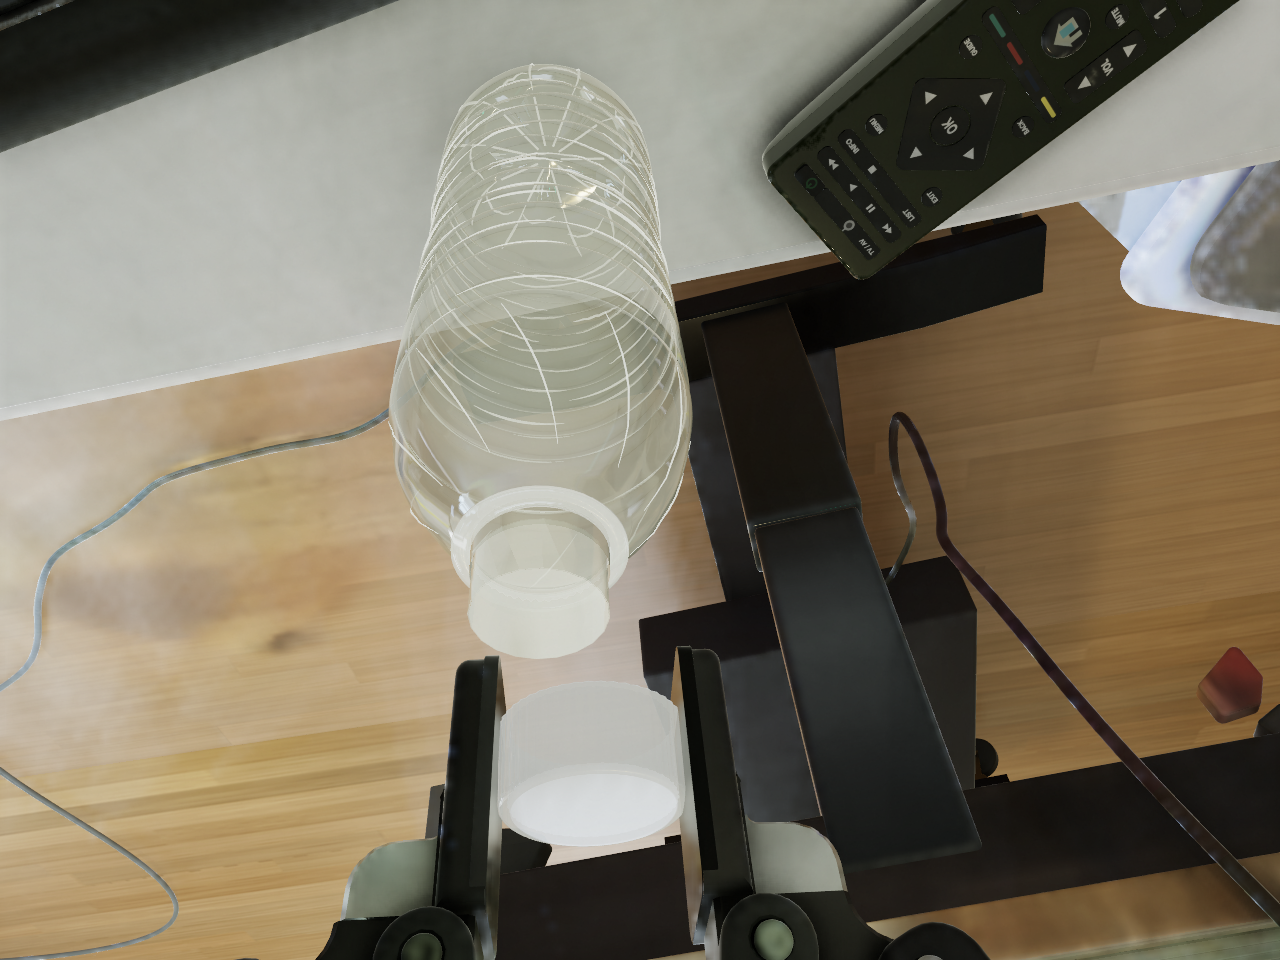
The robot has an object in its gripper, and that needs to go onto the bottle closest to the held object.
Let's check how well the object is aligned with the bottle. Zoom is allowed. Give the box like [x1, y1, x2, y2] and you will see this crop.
[440, 510, 780, 850]
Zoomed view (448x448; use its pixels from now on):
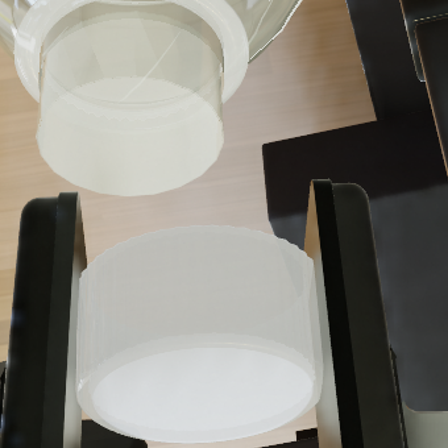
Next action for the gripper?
Swing the object's back end 5° nearer to the camera, pivoting on its leading end. Move the object 0.83 cm to the left and 0.49 cm nearer to the camera. Then guide it straight on.
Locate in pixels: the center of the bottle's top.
[130, 139]
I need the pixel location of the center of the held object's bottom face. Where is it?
[199, 287]
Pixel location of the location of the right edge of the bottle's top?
[224, 138]
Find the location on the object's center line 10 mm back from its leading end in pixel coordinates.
[201, 367]
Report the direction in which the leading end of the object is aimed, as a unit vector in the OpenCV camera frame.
[-0.07, -0.73, 0.68]
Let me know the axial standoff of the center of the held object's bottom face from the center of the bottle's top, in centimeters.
1.89 cm
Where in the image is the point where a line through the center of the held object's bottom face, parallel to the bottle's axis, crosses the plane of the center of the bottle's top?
[195, 162]
